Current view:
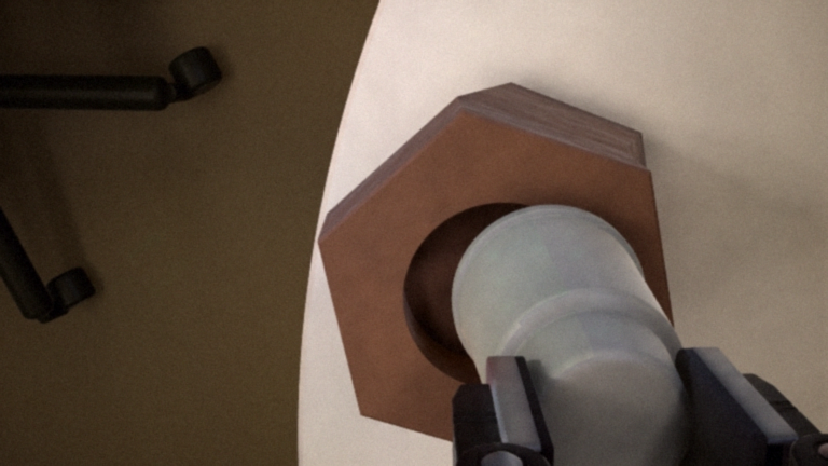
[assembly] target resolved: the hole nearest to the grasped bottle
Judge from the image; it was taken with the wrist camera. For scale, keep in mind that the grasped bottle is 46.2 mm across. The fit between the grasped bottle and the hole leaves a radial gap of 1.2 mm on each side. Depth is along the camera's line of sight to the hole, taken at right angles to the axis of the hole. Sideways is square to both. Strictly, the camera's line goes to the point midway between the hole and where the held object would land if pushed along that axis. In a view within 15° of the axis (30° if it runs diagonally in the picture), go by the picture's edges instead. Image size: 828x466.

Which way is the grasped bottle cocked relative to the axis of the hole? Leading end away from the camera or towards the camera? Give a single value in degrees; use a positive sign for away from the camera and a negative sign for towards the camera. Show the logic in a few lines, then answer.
If it were straight, the grasped bottle would be seen about 21° from end-on
It's seen about 21° from end-on
Its rear end leans 21 - 21 = 0°
So: 0
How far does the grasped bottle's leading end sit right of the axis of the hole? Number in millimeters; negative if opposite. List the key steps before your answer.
Leading end at (546,296), hole at (501,298)
Gap along the axis ≈ 3.9 mm
Pushed straight in, it lands at (544,291)
Its miss has a component of 42.6 px right
Scale that way ≈ 4.06 px/mm
Offset = 42.6 / 4.06 = 10.5 mm
So: +10.5
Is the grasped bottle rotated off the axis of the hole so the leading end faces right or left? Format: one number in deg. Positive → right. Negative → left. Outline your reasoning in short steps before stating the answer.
Leading end at (546,296)
50 mm back along its center line: (587,381)
If it were straight, that would be at (585,381)
The difference has a component of 2.0 px right
At about 5.28 px/mm, that's 2.0 / 5.28 = 0.4 mm
Its rear end leans asin(0.4 / 50) = 0° that way
So: 0
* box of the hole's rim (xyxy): [402, 202, 599, 389]
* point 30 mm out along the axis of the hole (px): (515,343)
